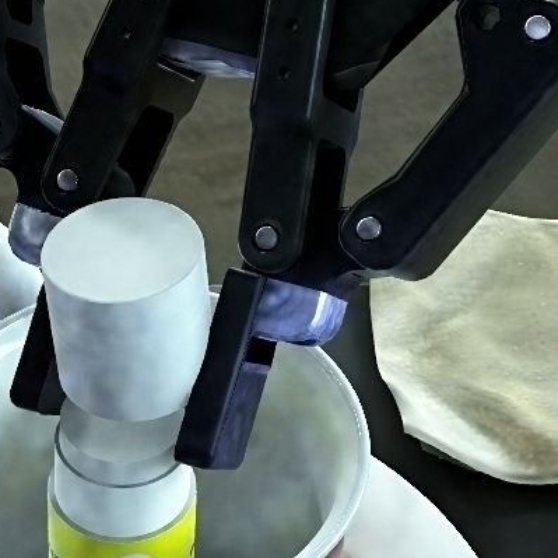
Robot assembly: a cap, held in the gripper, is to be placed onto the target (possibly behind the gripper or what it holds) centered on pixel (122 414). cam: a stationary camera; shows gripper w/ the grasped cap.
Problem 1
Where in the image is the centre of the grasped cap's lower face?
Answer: [137, 365]
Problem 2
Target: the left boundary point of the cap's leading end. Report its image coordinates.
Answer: [59, 371]
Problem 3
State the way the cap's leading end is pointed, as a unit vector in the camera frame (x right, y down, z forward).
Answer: [0.07, 0.79, 0.61]
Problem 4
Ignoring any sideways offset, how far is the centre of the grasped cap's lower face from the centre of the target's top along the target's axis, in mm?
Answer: 12 mm
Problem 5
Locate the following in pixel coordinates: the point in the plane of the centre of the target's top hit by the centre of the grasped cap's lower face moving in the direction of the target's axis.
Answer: [136, 409]
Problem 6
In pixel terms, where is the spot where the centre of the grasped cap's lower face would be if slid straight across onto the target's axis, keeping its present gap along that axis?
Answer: [123, 370]
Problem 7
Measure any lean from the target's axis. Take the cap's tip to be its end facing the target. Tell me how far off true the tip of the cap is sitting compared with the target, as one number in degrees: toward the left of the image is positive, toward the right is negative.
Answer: -6°
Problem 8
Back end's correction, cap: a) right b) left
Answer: a
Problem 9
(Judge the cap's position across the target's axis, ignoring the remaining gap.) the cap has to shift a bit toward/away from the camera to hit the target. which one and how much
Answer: toward, 1 mm
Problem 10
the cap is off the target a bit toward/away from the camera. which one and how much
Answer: away, 1 mm
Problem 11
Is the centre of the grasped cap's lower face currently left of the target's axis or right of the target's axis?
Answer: right
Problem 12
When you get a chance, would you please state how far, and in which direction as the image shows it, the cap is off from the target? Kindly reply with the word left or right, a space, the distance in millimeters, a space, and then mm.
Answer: right 3 mm
